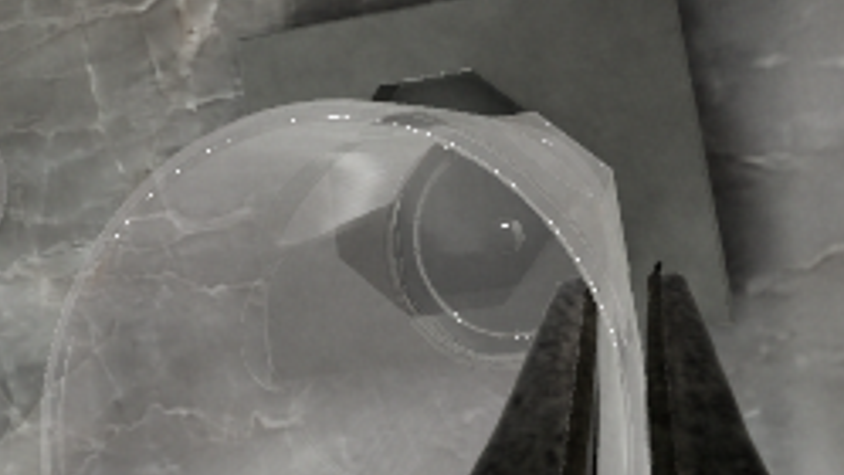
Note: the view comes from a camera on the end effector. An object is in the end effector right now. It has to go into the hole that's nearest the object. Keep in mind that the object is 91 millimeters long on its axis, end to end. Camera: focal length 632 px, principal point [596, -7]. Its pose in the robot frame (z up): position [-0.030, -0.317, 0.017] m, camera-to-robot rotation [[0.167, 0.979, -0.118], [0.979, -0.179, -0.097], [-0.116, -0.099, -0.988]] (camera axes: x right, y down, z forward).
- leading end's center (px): [508, 234]
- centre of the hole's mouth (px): [440, 191]
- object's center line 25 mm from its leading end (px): [480, 263]
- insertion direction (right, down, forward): [0.12, 0.10, 0.99]
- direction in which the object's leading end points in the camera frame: [0.12, 0.10, 0.99]
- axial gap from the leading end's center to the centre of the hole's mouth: 1.4 mm
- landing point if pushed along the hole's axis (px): [509, 232]
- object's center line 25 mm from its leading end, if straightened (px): [480, 264]
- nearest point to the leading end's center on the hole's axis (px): [439, 192]
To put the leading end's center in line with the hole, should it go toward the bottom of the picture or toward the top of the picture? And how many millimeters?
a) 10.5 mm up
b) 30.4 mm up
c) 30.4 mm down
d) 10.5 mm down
a
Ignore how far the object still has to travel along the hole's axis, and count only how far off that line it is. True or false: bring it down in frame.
False
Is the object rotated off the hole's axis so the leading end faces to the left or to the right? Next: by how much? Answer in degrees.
0°
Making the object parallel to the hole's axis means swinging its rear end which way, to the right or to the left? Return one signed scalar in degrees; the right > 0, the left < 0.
0
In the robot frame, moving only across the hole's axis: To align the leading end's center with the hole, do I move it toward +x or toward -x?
-x
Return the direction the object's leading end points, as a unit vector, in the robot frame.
[0.01, 0.00, -1.00]
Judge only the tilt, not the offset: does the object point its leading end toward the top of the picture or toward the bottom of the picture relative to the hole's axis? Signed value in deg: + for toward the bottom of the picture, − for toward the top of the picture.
0
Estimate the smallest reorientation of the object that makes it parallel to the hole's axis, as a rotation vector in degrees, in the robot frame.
[0, 0, 0]
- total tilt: 0°
